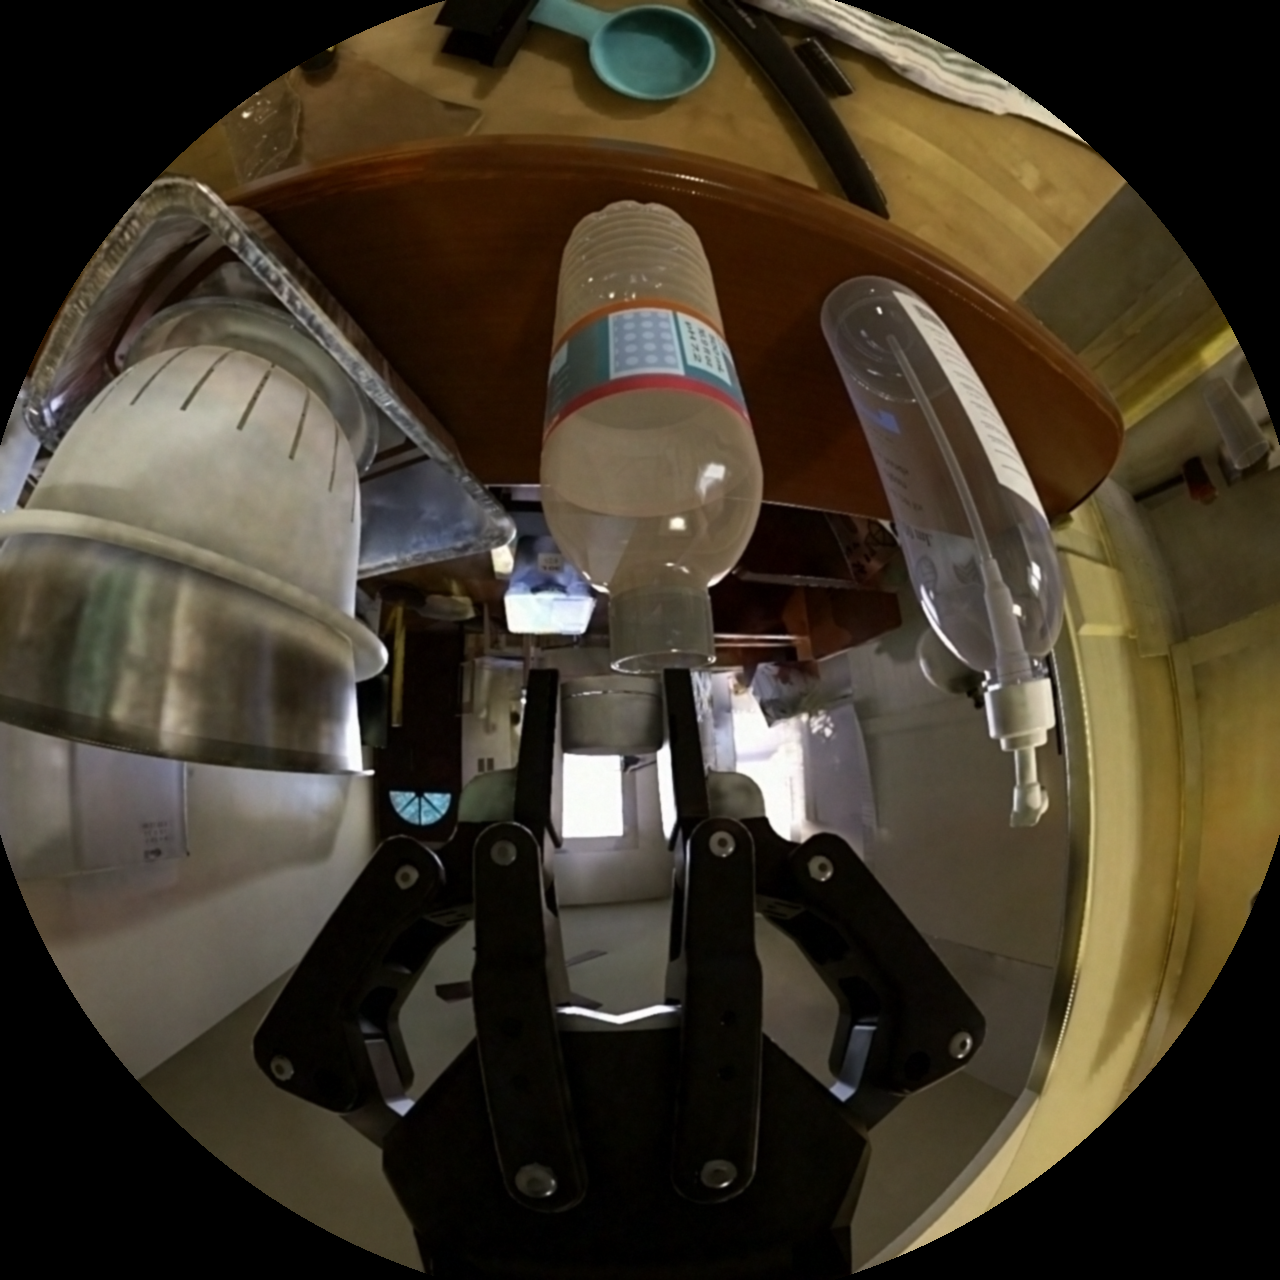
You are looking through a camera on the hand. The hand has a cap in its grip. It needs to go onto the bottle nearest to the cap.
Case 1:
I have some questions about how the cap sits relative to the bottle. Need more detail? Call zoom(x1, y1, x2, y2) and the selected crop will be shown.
zoom(400, 500, 760, 860)
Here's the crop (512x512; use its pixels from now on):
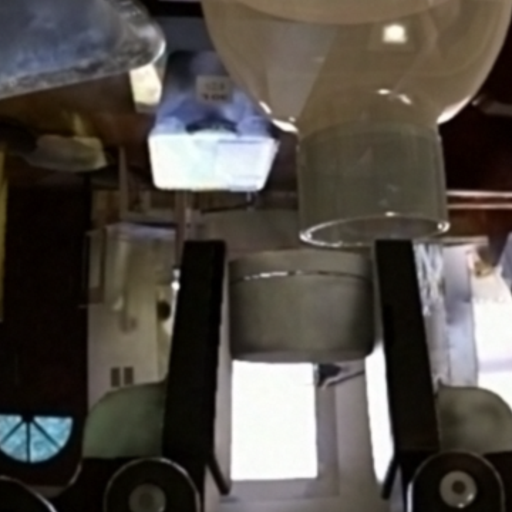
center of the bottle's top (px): (374, 232)
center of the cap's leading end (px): (298, 269)
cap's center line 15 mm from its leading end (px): (301, 356)
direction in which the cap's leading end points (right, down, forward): [-0.04, -0.94, 0.34]
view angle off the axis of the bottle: 78 deg
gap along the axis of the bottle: 6 mm
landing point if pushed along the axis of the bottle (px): (297, 235)
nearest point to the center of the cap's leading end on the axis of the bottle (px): (376, 266)
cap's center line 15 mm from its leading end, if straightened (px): (302, 357)
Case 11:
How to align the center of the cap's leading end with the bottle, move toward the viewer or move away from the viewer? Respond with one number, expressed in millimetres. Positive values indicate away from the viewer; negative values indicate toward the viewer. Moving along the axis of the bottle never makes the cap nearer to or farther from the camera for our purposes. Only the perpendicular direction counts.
1
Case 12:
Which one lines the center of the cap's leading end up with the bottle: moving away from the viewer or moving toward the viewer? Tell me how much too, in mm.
away, 1 mm
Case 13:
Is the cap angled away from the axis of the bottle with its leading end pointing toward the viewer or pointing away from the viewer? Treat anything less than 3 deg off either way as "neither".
away
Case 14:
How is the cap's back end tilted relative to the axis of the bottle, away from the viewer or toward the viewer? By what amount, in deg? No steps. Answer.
toward, 5 deg
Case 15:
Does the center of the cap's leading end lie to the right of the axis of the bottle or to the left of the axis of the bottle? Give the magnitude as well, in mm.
left, 13 mm
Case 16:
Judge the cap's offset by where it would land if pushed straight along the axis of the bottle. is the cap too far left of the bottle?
yes
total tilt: 5 deg
